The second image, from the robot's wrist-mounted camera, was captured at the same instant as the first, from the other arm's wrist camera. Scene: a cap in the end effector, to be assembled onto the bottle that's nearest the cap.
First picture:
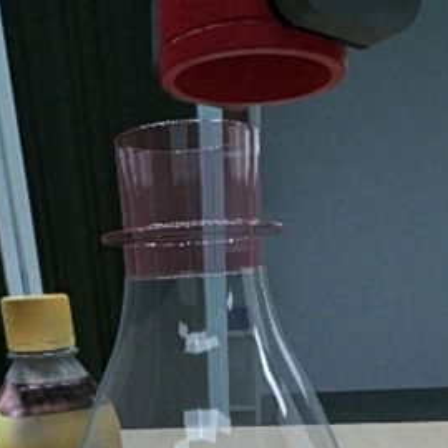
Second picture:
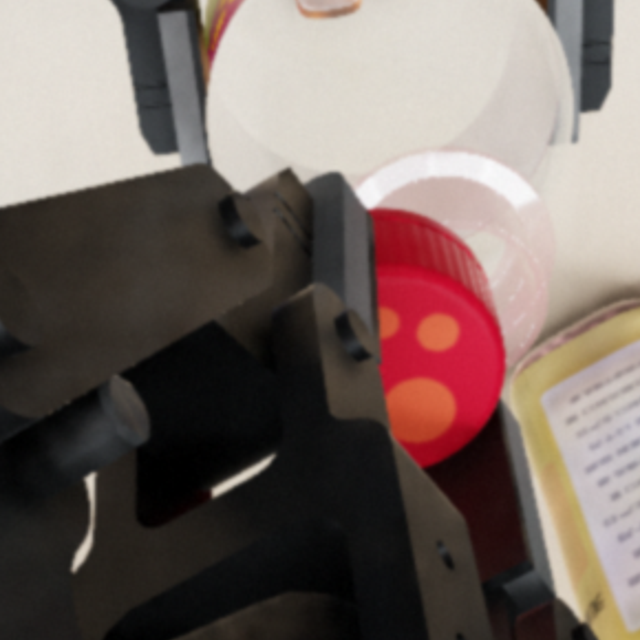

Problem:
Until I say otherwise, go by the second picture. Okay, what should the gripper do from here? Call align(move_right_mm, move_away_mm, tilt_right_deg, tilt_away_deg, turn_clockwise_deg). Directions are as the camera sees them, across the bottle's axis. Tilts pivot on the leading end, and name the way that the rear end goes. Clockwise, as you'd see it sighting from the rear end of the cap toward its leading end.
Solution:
align(10.2, 5.2, 2, 0, 0)
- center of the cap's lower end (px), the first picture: [252, 81]
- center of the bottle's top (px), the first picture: [187, 136]
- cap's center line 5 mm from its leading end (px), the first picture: [252, 41]
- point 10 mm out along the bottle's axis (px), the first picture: [183, 62]
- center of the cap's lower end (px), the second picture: [376, 313]
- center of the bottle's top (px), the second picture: [456, 306]
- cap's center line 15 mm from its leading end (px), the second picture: [385, 372]
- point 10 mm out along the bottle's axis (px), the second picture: [467, 342]
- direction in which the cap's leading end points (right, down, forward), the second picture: [-0.08, -0.41, 0.91]
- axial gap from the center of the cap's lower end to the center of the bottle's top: 6.2 mm
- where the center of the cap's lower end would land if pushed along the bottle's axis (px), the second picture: [372, 291]
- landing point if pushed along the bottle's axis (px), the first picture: [252, 128]
